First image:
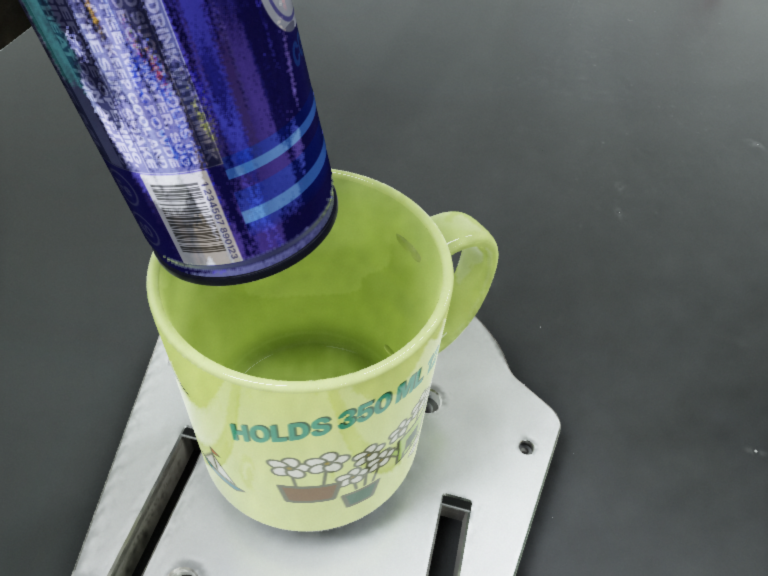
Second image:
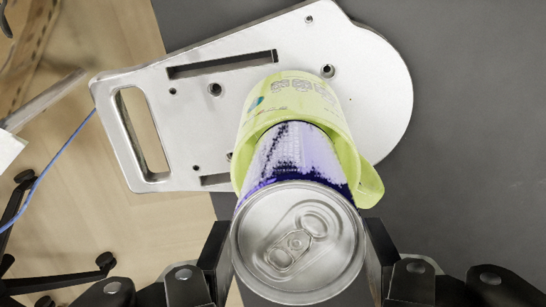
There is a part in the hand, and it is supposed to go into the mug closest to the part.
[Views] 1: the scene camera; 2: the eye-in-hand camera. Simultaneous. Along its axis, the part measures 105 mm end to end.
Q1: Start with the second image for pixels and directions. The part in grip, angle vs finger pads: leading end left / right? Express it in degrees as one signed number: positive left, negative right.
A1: 0
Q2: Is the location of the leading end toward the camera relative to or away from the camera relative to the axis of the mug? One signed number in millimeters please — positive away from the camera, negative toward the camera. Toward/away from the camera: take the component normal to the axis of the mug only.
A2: -16.9
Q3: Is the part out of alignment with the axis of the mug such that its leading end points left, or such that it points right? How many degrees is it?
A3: right, 1 degree
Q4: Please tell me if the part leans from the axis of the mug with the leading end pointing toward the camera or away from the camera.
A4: away
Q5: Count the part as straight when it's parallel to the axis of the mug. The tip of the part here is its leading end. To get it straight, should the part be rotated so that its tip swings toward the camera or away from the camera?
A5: Toward the camera
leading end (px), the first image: [246, 219]
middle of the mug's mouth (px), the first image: [303, 260]
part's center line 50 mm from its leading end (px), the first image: [181, 46]
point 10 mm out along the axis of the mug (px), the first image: [302, 235]
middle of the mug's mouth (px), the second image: [295, 175]
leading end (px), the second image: [294, 160]
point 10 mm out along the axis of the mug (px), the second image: [296, 183]
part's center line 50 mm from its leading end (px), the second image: [295, 191]
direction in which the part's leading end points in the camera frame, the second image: [0.04, -0.29, 0.96]
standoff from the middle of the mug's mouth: 9.6 mm
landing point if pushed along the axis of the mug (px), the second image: [294, 152]
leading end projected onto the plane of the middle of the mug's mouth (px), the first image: [249, 244]
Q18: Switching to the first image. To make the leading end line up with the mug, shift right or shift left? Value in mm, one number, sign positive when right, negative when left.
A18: 14.7
